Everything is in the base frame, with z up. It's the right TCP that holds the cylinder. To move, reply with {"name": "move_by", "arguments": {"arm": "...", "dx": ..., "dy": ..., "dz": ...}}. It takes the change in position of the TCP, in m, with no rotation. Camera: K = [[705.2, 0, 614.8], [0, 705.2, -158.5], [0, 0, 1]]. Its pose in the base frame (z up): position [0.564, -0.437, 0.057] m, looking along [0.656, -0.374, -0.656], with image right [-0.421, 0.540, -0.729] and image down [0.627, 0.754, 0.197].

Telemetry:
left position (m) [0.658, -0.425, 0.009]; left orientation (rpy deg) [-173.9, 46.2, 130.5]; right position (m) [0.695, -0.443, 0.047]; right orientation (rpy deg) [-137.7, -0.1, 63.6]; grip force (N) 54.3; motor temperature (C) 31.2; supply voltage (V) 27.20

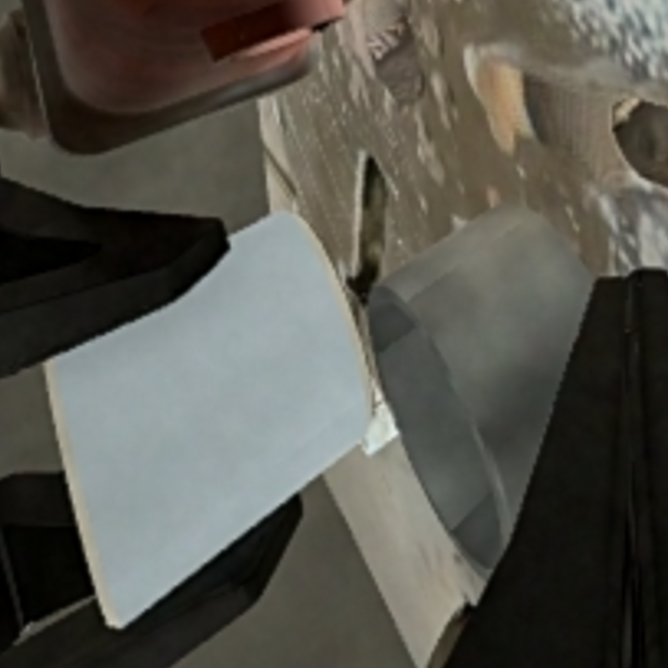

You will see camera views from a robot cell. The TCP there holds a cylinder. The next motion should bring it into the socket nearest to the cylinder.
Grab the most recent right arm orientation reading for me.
[-137.7, -0.1, 63.6]

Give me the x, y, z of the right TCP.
[0.695, -0.443, 0.047]
